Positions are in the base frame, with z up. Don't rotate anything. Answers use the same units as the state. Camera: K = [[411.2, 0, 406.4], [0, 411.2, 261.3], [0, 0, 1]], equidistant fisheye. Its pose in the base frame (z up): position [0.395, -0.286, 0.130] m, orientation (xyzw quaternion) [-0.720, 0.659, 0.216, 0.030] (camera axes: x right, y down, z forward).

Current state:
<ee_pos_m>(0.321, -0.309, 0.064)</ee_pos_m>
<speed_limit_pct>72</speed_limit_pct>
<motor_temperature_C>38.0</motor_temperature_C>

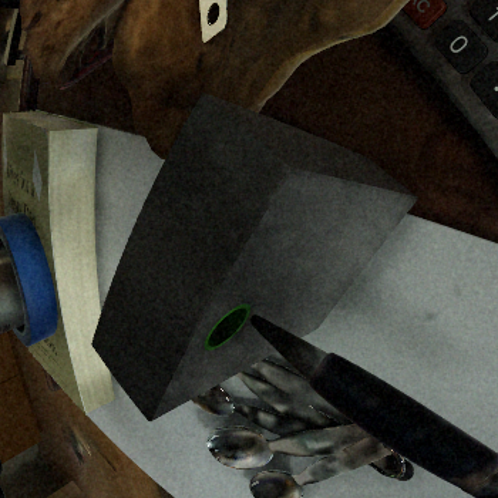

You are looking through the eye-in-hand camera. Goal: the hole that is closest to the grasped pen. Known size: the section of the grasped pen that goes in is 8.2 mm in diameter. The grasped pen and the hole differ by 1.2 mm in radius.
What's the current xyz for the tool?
(0.321, -0.309, 0.064)
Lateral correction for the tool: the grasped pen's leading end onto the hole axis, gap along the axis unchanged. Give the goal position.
(0.318, -0.307, 0.067)
